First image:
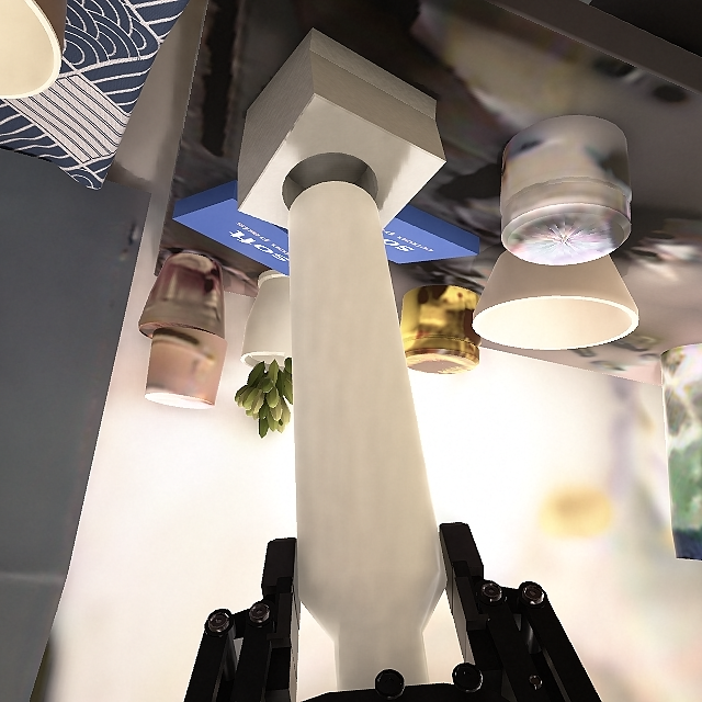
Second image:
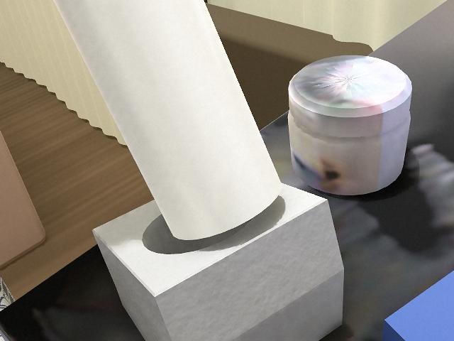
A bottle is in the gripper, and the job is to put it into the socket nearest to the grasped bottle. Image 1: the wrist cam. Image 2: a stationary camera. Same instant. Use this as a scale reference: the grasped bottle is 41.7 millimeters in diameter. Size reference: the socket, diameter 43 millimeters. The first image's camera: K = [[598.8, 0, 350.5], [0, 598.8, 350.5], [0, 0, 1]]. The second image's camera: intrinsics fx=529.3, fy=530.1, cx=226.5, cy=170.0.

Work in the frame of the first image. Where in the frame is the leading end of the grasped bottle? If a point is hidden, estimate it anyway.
[333, 220]
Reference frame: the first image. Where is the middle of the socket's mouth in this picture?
[330, 191]
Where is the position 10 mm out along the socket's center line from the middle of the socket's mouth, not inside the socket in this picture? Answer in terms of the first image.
[332, 207]
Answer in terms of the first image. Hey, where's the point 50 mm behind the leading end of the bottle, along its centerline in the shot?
[341, 296]
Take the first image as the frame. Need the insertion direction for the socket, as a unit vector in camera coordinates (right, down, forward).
[-0.10, -0.84, 0.53]
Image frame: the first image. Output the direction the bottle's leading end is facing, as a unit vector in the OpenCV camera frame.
[-0.09, -0.76, 0.64]
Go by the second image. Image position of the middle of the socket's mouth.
[198, 220]
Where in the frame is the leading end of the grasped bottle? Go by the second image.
[225, 206]
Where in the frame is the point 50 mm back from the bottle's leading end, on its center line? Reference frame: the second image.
[164, 73]
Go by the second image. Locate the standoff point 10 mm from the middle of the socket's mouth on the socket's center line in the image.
[190, 196]
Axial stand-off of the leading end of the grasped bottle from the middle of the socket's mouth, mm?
5.2 mm
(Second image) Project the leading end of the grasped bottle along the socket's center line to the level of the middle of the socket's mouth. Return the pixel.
[229, 218]
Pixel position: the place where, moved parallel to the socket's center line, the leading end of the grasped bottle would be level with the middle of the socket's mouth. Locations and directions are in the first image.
[332, 212]
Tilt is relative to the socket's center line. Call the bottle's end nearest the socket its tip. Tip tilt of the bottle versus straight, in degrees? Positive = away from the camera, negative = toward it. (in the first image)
+8.0°
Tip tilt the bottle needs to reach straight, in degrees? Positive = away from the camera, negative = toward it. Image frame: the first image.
-8.0°
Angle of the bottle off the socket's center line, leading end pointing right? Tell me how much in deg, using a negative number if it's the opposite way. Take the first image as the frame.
0.2
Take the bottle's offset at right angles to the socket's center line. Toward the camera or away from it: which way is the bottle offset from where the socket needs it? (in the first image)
Away
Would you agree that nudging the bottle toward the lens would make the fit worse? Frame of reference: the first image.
No
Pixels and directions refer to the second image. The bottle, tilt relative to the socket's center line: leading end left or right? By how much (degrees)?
right, 6.9 degrees
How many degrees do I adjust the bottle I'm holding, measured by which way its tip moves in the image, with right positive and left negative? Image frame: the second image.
-6.9°
